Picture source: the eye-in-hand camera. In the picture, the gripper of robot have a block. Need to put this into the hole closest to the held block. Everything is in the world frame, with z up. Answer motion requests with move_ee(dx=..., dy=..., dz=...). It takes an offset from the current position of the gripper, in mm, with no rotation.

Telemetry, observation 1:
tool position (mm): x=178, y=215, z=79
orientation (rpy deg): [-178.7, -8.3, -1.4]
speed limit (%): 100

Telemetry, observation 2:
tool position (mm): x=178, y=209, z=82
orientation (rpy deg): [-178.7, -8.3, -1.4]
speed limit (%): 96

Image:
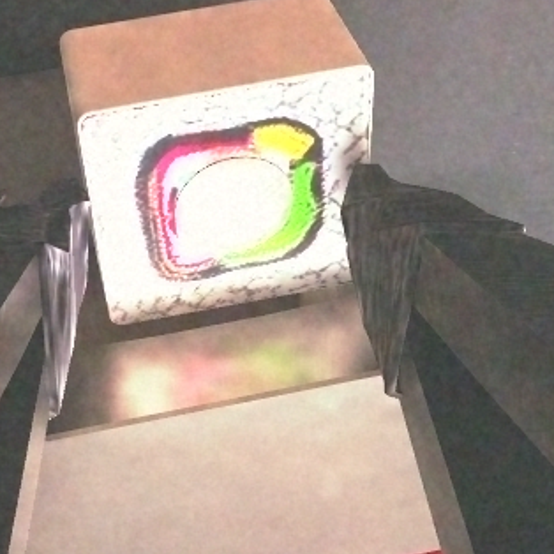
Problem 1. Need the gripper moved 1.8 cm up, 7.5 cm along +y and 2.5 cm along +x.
move_ee(dx=25, dy=75, dz=18)
